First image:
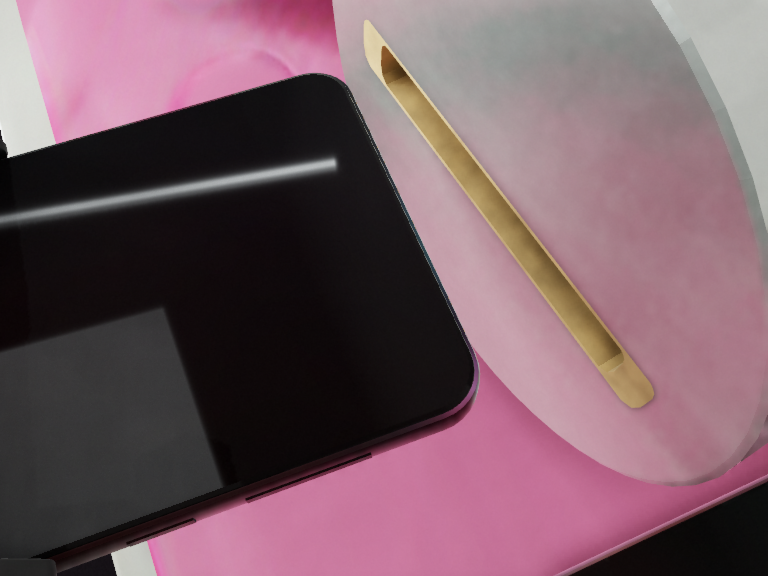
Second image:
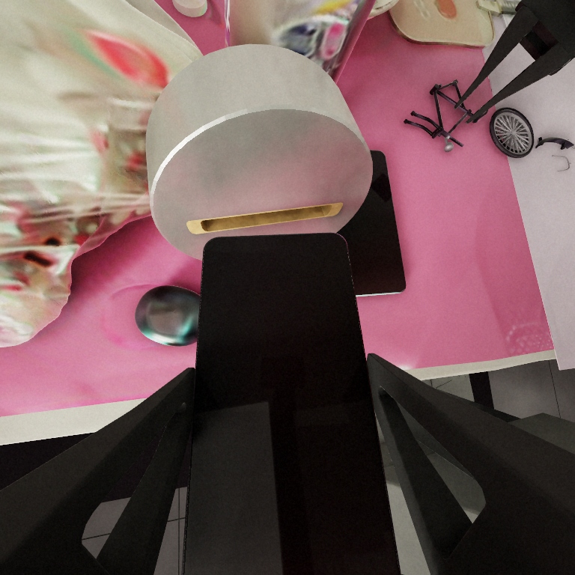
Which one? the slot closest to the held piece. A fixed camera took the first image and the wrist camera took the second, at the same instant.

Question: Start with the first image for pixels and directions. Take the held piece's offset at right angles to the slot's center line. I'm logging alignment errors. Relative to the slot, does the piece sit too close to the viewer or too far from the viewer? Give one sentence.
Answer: It sits too close to the viewer.
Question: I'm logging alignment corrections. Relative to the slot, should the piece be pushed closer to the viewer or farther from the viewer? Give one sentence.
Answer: It should be pushed farther from the viewer.
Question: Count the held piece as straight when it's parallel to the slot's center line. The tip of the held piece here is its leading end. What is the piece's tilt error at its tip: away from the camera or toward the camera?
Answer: The tip is off by 6° toward the camera.
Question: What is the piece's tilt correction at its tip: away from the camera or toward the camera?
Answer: The tip needs 6° away from the camera.
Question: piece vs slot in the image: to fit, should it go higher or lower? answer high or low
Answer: low
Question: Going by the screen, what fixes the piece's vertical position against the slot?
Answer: Bring it lower
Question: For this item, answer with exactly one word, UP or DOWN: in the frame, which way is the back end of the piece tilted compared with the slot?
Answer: UP
